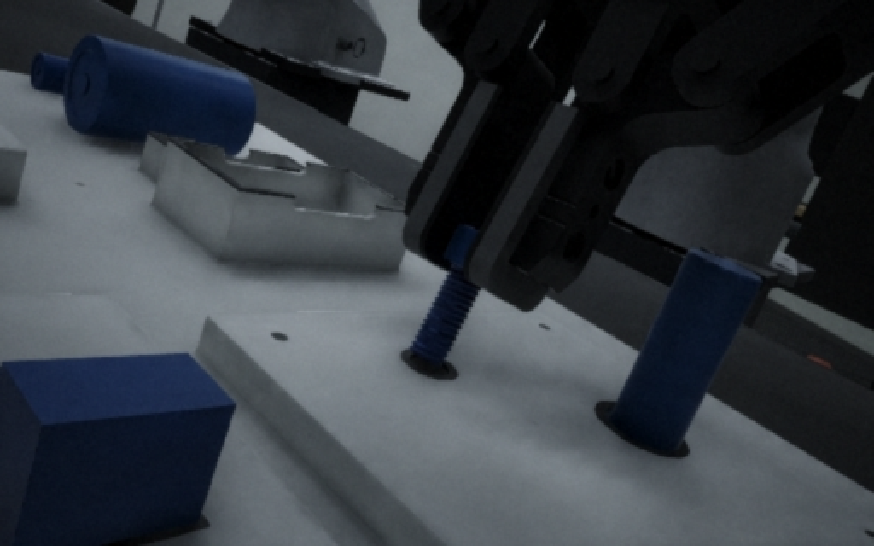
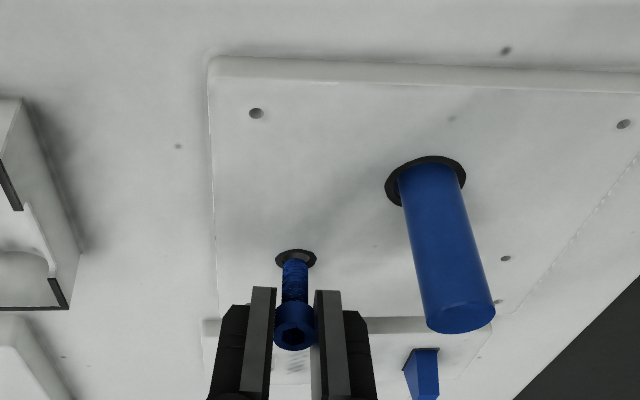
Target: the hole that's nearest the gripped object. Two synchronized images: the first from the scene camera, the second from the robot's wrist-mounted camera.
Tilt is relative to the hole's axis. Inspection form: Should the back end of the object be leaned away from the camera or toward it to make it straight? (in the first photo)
The back end should be leaned 14.7° toward the camera.
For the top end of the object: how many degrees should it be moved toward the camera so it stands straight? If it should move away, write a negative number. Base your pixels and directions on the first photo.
+14.7°
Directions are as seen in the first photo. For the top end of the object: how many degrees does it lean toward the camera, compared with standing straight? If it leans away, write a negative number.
-14.7°
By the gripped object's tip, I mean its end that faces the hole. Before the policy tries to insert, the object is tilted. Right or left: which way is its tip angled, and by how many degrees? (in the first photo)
Left, 5.4 degrees
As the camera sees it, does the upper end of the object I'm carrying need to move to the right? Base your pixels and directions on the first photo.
No
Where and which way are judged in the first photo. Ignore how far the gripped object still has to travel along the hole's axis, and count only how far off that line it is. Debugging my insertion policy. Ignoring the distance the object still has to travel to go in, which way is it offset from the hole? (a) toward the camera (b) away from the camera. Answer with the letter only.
a
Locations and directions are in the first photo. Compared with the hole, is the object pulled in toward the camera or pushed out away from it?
Pulled in
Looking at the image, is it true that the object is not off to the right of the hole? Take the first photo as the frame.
Yes
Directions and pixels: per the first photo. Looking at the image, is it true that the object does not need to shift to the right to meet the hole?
No
